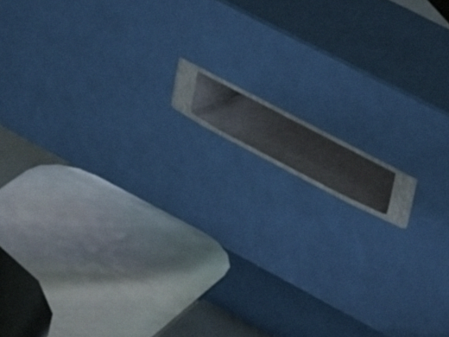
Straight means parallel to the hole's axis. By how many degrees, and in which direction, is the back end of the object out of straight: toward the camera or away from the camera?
9°, toward the camera
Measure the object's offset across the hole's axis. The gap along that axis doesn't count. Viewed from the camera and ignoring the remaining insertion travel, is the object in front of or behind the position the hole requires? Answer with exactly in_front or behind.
in_front
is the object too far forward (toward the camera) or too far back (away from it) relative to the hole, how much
too far forward, 1.4 mm
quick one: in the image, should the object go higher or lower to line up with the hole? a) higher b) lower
a
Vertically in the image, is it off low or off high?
Low
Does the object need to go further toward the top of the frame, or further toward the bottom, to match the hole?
Further toward the top
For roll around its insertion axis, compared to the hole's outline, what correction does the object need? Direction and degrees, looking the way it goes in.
Counterclockwise 8°
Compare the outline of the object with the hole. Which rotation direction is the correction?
Counterclockwise
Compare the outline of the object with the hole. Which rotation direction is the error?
Clockwise
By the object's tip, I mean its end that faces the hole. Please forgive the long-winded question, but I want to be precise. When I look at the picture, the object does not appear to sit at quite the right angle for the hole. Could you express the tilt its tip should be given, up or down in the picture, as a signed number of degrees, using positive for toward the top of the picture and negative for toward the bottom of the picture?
-11°
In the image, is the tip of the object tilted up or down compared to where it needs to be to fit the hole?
up
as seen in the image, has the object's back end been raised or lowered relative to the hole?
it's been lowered.
